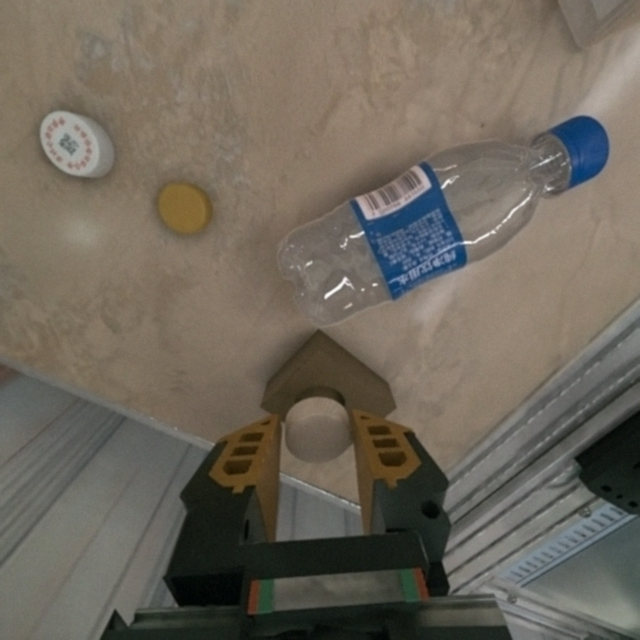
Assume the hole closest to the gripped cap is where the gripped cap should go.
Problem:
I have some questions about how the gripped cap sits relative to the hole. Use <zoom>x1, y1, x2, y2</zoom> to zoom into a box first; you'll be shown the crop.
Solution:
<zoom>220, 300, 400, 480</zoom>
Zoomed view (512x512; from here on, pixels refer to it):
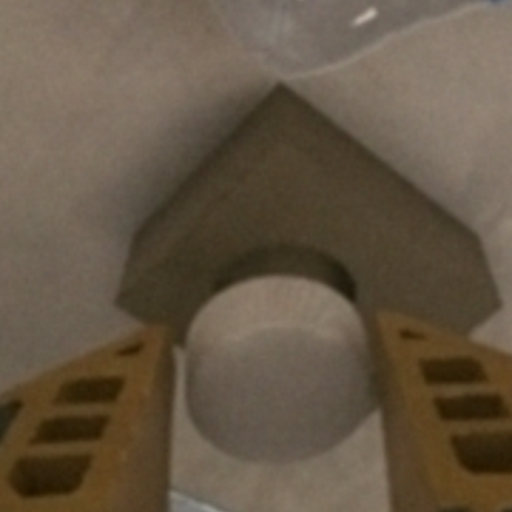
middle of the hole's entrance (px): [283, 305]
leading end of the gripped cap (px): [276, 347]
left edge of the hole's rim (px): [208, 304]
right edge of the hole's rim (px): [359, 306]
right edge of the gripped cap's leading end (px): [364, 344]
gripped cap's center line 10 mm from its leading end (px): [278, 385]
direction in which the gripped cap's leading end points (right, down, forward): [-0.06, -0.41, 0.91]
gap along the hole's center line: 31 mm
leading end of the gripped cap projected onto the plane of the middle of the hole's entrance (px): [277, 251]

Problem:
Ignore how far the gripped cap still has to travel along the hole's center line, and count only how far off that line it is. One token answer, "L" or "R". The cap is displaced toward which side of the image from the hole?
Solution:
L

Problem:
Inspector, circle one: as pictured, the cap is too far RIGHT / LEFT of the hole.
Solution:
Left

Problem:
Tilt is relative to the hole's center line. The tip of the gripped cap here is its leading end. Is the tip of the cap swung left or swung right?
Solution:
It's swung left.

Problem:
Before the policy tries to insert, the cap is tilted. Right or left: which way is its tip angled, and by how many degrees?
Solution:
Left, 3 degrees

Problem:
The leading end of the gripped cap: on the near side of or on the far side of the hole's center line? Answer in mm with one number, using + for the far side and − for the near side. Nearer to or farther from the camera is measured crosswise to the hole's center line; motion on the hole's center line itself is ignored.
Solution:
-16

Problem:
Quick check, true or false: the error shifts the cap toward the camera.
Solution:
True
